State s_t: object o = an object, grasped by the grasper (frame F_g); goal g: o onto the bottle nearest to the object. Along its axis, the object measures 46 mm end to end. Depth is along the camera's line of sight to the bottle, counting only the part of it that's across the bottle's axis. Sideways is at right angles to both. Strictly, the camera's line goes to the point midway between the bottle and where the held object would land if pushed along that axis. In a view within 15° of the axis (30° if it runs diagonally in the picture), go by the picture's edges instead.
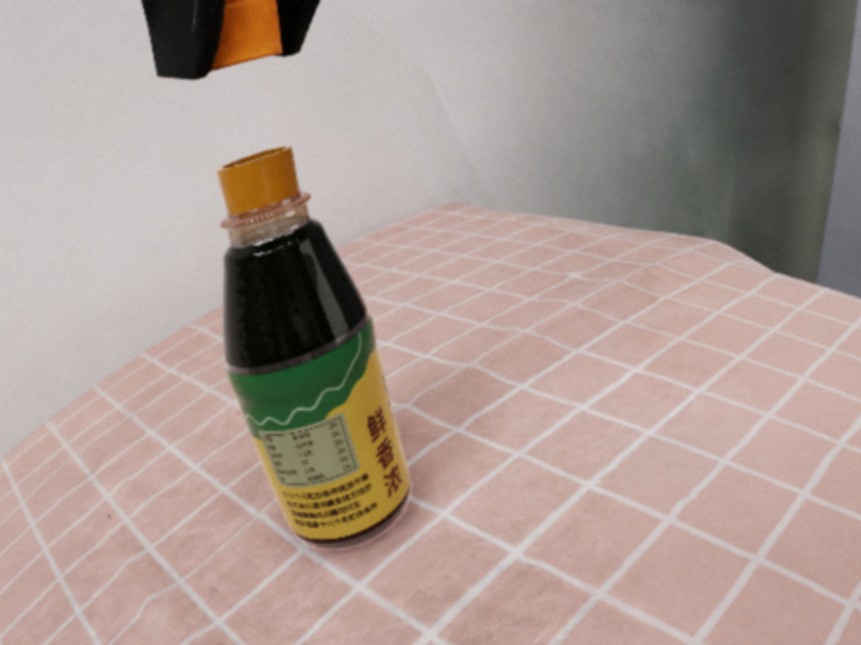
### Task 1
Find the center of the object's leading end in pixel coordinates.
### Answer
[233, 65]
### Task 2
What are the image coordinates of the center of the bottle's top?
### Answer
[253, 157]
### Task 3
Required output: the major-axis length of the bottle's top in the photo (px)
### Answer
80 px
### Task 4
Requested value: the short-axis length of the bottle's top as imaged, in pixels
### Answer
7 px
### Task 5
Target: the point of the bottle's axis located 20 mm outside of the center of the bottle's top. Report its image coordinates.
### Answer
[243, 99]
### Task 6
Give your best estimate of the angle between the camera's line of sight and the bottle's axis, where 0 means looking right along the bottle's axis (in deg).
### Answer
85°
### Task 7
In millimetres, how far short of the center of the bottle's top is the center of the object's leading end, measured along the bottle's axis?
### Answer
32.6 mm
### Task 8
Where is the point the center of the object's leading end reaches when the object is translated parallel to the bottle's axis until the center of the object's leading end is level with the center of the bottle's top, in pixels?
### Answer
[249, 158]
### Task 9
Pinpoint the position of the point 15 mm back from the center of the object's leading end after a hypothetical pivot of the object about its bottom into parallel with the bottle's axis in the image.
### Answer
[227, 22]
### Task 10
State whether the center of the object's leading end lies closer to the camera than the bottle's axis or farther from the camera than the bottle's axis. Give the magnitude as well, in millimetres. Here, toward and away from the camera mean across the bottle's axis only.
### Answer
Unclear from this view: probably between 14.0 mm closer and 11.0 mm farther. I'd look again from closer, or from another side.
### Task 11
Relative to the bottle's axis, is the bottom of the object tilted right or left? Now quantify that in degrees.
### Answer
left, 2°
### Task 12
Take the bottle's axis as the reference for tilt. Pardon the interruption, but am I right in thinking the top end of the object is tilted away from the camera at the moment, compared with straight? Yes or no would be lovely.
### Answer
No
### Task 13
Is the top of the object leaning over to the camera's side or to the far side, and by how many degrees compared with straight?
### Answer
To the camera's side, 2 degrees.
